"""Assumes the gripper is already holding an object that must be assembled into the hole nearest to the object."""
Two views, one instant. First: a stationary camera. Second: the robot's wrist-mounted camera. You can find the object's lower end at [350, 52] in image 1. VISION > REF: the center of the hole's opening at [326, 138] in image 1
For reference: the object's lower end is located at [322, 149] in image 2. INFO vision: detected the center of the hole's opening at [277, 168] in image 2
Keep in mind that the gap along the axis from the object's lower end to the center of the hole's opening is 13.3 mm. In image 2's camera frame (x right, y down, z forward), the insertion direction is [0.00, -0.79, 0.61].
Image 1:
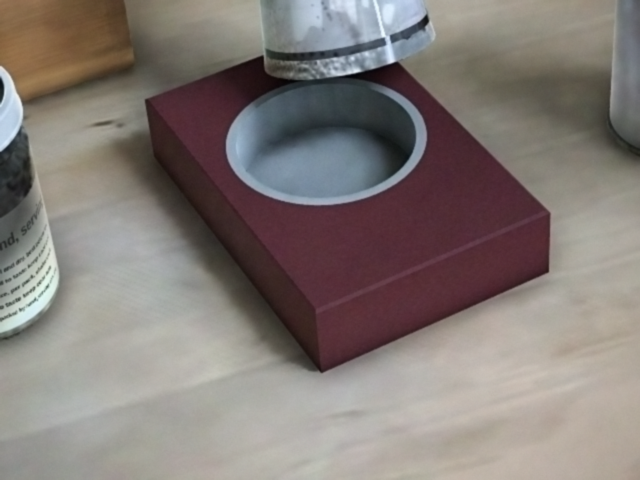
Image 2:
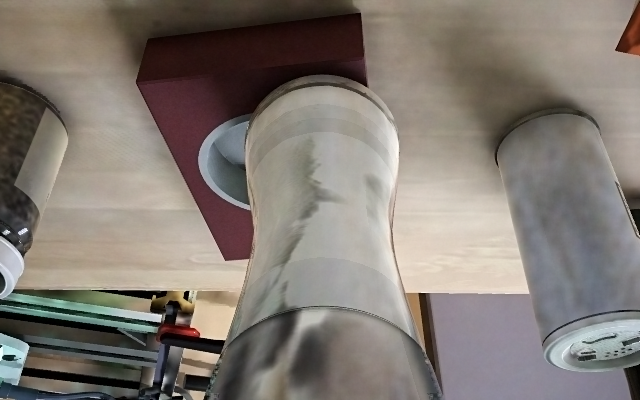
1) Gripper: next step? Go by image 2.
Swing the object's tail end 23° away from the camera, pivoting on its leading end. Move the object 19.1 mm left and 28.1 mm away from the camera. Then guide it straight in.
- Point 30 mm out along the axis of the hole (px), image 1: [320, 71]
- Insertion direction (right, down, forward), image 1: [0.07, 0.74, 0.67]
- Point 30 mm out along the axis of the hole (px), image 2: [274, 221]
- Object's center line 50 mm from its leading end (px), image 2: [322, 210]
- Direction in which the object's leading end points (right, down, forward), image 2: [0.00, -0.48, 0.87]
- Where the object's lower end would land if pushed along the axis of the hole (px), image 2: [322, 126]
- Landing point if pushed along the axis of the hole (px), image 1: [352, 81]
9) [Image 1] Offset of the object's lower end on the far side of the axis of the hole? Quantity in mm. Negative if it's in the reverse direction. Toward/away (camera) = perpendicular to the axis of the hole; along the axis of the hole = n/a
32.1
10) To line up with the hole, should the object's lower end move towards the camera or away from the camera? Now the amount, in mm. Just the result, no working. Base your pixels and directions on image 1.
Towards, 32.1 mm
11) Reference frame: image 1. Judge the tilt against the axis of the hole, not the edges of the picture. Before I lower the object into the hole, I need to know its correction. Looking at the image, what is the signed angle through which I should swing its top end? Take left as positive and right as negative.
-7°
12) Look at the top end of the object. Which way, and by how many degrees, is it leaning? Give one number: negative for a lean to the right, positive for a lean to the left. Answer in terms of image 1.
+7°
